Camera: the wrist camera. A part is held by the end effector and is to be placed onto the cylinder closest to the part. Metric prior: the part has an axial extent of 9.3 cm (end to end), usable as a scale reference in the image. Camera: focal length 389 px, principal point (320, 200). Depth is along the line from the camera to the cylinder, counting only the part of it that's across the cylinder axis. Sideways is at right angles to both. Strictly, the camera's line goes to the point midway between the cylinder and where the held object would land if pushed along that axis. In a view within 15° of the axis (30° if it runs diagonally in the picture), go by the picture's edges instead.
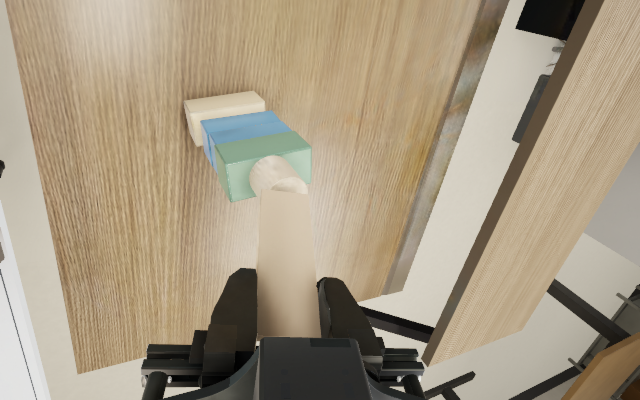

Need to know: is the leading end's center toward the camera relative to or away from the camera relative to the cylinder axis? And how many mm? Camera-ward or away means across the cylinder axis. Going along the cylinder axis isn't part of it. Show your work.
Leading end at (282, 204), cylinder at (287, 198)
Gap along the axis ≈ 8.3 mm
Pushed straight on, it lands at (277, 197)
Its miss has a component of 7.0 px toward the camera
Scale that way ≈ 1.27 px/mm
Offset = 7.0 / 1.27 = 5.5 mm
Answer: 5.5 mm toward
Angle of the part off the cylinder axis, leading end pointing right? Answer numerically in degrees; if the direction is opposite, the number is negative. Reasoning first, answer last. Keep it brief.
Leading end at (282, 204)
50 mm back along its center line: (285, 263)
If it were straight, that would be at (320, 256)
The difference has a component of 32.1 px left
At about 2.04 px/mm, that's 32.1 / 2.04 = 15.7 mm
Its back end leans asin(15.7 / 50) = 18° that way, so its leading end points right
Answer: 18
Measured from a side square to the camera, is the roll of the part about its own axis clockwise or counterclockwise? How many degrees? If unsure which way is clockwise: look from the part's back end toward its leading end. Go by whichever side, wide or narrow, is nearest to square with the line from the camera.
11 deg clockwise
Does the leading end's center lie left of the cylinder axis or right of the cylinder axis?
left
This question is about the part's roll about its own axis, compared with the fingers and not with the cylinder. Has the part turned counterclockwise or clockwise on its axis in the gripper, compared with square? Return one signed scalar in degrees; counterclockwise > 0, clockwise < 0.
-1
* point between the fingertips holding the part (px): (285, 289)
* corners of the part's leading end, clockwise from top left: (261, 188), (308, 193), (302, 219), (257, 214)
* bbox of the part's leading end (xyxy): [257, 188, 308, 219]
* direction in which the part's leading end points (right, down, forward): [-0.10, -0.57, 0.81]
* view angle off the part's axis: 35 deg
